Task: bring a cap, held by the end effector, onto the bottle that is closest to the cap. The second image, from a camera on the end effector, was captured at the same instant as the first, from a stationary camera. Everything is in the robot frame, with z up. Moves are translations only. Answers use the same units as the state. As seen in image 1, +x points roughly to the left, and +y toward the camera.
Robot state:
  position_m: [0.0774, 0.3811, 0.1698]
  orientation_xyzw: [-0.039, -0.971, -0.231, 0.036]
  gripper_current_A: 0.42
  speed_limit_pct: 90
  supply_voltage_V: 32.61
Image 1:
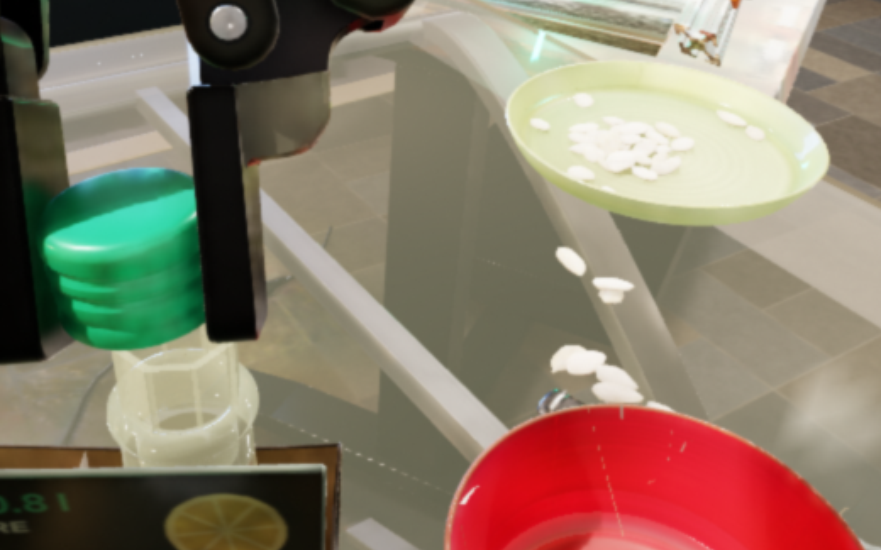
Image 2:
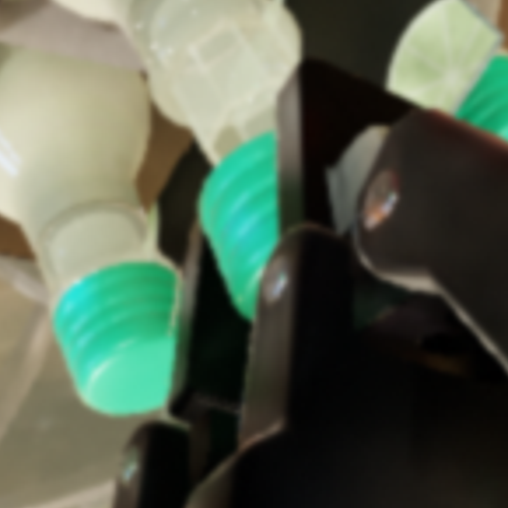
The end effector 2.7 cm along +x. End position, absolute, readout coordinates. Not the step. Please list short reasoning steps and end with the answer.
Now at [0.0774, 0.3811, 0.1698]
Move by [0.0270, 0.0000, 0.0000]
x: 0.0774 + 0.0270 = 0.1044
y: 0.3811 + 0.0000 = 0.3811
z: 0.1698 + 0.0000 = 0.1698
So: [0.1044, 0.3811, 0.1698]
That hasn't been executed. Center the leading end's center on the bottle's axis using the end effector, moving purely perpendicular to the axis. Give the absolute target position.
[0.0737, 0.3804, 0.1698]
